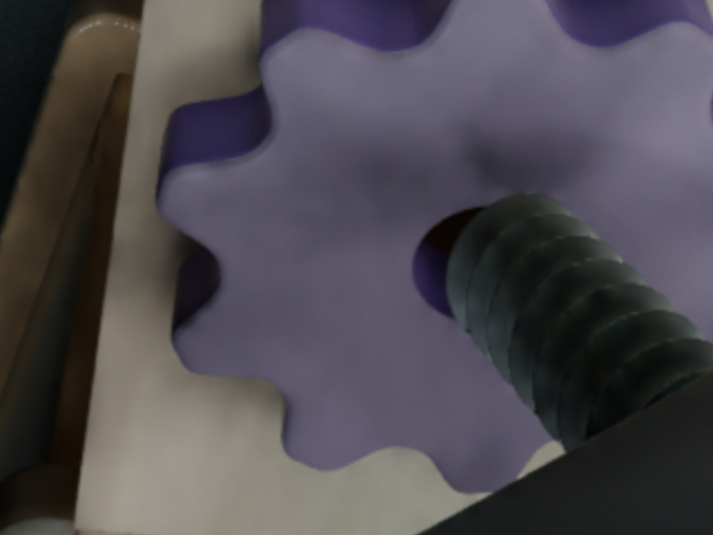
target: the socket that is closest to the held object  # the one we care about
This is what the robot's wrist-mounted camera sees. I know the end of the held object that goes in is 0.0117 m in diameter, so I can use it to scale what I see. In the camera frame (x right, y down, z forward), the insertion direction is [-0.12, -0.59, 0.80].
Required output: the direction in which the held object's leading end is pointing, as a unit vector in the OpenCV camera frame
[-0.41, -0.37, 0.84]

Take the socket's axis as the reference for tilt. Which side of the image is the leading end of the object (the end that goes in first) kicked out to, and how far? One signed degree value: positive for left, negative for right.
18°

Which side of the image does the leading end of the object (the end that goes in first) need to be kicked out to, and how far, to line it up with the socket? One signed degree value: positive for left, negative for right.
-18°

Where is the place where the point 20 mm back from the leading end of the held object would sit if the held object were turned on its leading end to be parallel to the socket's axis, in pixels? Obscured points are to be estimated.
(540, 444)

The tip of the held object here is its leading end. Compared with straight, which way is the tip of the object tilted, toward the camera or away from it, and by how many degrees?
Away from the camera, 11°

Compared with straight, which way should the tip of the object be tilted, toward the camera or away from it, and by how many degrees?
Toward the camera, 11°

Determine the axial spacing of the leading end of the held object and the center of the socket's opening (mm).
7.7 mm

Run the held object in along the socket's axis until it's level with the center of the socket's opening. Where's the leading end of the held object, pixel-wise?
(500, 191)

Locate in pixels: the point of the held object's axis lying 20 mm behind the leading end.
(627, 377)

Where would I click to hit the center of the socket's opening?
(487, 267)

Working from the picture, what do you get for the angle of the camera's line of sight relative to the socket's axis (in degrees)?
39 degrees

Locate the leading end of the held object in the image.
(510, 253)

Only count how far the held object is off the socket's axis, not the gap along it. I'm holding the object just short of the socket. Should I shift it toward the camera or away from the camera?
I should shift it away from the camera.

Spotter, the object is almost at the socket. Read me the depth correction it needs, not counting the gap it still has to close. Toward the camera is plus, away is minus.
-7.3 mm

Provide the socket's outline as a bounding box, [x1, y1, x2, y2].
[412, 207, 560, 323]

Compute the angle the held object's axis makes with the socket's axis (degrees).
21 degrees
